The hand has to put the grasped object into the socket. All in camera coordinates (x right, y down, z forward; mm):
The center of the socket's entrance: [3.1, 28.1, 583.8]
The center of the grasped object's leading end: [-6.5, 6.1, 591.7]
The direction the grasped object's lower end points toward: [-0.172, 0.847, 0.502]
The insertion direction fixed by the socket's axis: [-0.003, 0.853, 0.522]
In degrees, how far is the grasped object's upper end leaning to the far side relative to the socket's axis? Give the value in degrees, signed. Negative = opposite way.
0.8
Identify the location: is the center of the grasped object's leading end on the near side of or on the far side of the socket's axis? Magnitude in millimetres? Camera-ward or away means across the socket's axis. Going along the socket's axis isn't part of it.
18.3 mm to the far side
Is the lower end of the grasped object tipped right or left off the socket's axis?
Left
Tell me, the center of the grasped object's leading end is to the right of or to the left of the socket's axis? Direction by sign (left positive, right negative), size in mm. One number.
9.6
